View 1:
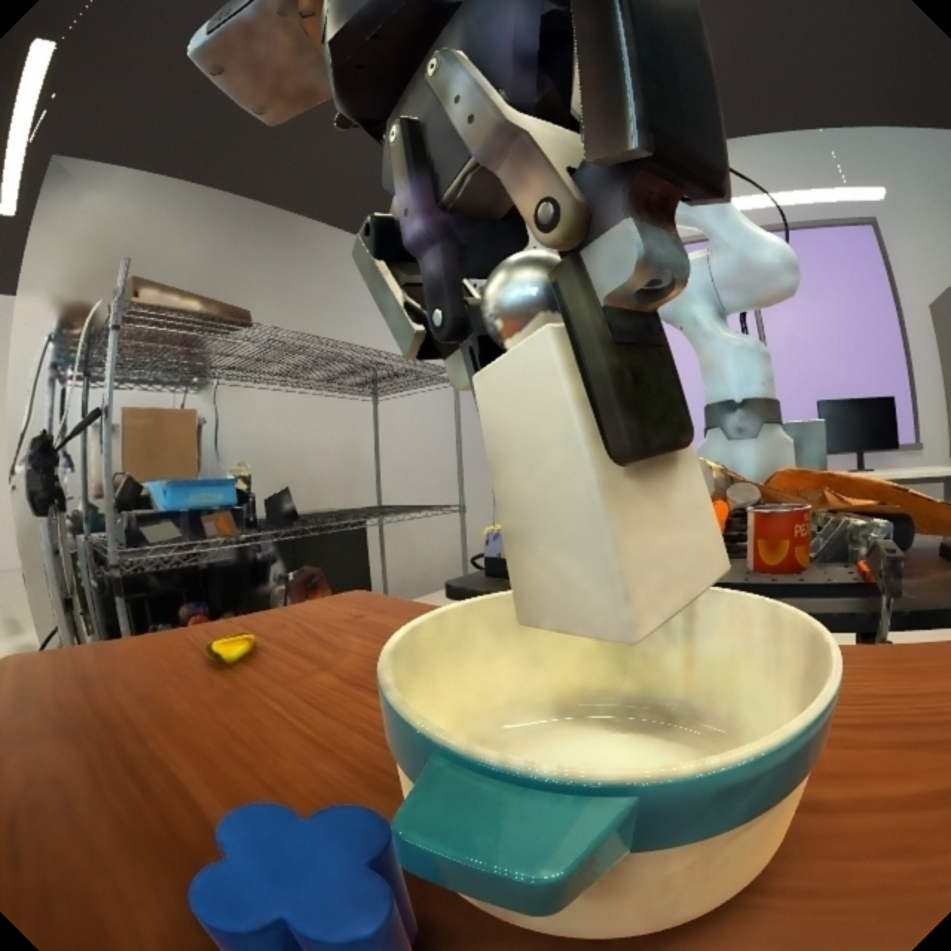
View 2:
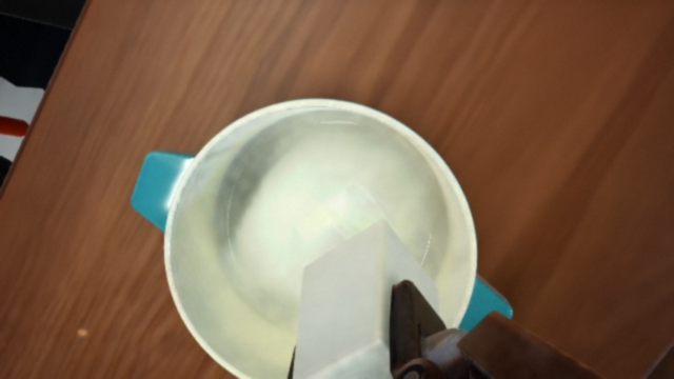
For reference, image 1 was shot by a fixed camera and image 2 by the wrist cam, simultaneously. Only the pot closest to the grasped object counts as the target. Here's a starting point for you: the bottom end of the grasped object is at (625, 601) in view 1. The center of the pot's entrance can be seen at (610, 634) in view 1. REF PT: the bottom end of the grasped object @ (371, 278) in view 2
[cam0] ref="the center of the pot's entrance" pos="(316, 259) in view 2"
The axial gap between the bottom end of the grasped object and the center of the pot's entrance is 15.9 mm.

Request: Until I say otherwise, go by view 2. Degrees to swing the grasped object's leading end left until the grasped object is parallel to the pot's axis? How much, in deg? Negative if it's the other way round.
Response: -3

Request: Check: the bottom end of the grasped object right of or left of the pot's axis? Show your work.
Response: Leading end at (371, 278), pot at (316, 259)
Gap along the axis ≈ 15.9 mm
Pushed straight in, it lands at (371, 264)
Its miss has a component of 55.5 px right
Scale that way ≈ 2.55 px/mm
Offset = 55.5 / 2.55 = 21.8 mm
Final answer: Right

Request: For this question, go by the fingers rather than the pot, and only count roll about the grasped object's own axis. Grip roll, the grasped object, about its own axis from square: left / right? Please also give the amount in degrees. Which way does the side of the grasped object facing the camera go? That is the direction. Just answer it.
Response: 1° right

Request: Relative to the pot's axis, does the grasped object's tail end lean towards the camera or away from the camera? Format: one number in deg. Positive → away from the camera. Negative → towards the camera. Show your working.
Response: If it were straight, the grasped object would be seen about 20° from end-on
It's seen about 33° from end-on
Its tail end leans 33 - 20 = 13° away from the camera, so its leading end points towards the camera
Final answer: +13
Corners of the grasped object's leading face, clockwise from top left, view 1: (516, 626), (619, 571), (733, 570), (634, 650)
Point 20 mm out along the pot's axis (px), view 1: (611, 564)
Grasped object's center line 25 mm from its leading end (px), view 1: (598, 491)
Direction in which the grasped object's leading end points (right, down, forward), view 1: [0.27, 0.96, -0.02]
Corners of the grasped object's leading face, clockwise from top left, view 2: (302, 266), (383, 216), (440, 289), (360, 333)
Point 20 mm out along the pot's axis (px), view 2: (308, 277)
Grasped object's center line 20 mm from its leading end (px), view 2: (370, 312)
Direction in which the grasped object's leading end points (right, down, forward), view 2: [0.07, -0.39, 0.92]
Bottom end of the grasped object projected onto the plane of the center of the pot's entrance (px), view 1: (623, 667)
